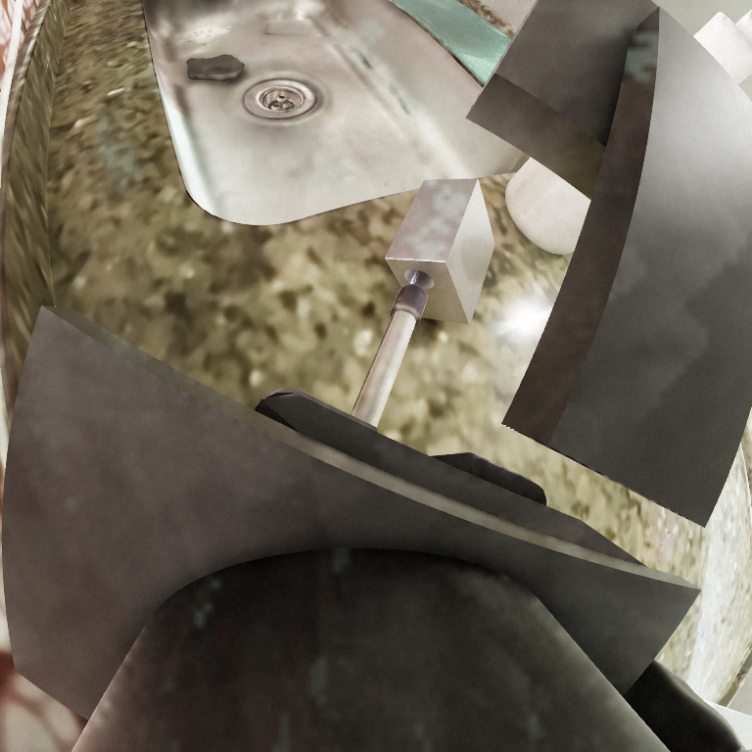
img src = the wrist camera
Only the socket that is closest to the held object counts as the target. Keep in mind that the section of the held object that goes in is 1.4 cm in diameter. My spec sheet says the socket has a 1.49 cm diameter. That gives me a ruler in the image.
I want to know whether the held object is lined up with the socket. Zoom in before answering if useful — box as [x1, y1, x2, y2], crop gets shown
[350, 230, 520, 400]
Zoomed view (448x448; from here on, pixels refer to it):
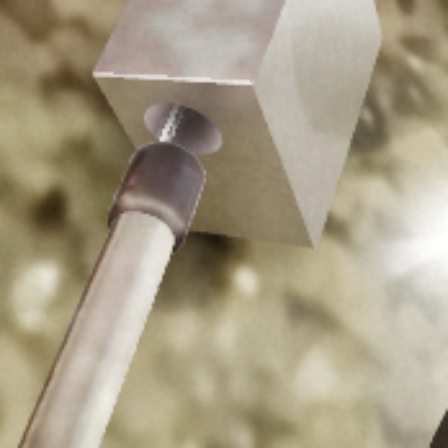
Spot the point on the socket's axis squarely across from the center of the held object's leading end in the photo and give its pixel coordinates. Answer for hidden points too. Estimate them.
[172, 155]
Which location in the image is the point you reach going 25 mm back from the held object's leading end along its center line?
[130, 267]
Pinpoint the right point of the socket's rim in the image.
[220, 146]
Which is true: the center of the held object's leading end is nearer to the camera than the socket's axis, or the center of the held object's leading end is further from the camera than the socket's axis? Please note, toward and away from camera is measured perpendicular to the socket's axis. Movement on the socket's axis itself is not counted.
Further
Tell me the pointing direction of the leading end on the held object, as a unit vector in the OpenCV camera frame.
[0.32, -0.80, 0.51]
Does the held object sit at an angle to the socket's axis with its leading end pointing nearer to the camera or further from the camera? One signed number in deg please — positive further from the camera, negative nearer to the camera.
14
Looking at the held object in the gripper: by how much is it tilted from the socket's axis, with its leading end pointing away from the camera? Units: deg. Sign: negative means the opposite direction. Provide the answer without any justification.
14
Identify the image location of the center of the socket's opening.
[182, 129]
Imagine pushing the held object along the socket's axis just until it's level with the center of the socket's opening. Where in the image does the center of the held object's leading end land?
[180, 141]
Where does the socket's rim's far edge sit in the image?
[174, 149]
